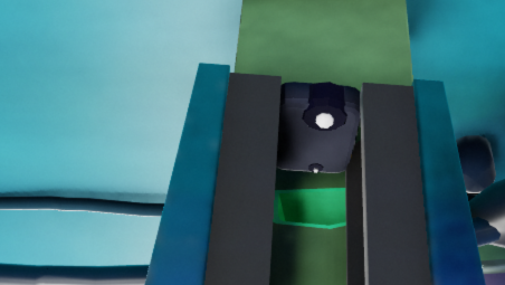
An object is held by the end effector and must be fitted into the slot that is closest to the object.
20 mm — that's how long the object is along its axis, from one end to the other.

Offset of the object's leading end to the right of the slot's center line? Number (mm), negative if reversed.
-1.0
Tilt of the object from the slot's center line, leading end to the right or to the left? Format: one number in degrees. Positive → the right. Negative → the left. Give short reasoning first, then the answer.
Leading end at (309, 164)
10 mm back along its center line: (315, 128)
If it were straight, that would be at (302, 127)
The difference has a component of 11.9 px to the right
At about 6.44 px/mm, that's 11.9 / 6.44 = 1.8 mm
Its tail end leans asin(1.8 / 10) = 10° that way, so its leading end points to the left
So: -10
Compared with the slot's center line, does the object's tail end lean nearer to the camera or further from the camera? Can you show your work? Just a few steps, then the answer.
Leading end at (309, 164)
10 mm back along its center line: (315, 128)
If it were straight, that would be at (302, 127)
The difference has a component of 2.7 px nearer to the camera
At about 5.09 px/mm, that's 2.7 / 5.09 = 0.5 mm
Its tail end leans asin(0.5 / 10) = 3° that way, so its leading end points further from the camera
So: nearer
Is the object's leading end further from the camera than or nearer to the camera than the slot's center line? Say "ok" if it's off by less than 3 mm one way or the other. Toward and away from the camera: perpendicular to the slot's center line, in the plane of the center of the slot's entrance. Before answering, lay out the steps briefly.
Leading end at (309, 164), slot at (322, 208)
Gap along the axis ≈ 5.4 mm
Pushed straight in, it lands at (312, 182)
Its miss has a component of 27.1 px further from the camera
Scale that way ≈ 5.04 px/mm
Offset = 27.1 / 5.04 = 5.4 mm
So: further
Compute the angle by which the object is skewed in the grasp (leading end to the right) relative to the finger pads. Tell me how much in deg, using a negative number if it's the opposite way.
0
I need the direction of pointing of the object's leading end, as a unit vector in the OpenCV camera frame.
[-0.10, 0.63, 0.77]
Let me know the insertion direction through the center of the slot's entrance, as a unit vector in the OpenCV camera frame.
[0.09, 0.65, 0.75]
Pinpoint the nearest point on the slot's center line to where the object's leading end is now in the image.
(319, 190)
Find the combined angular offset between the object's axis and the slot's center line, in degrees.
11°
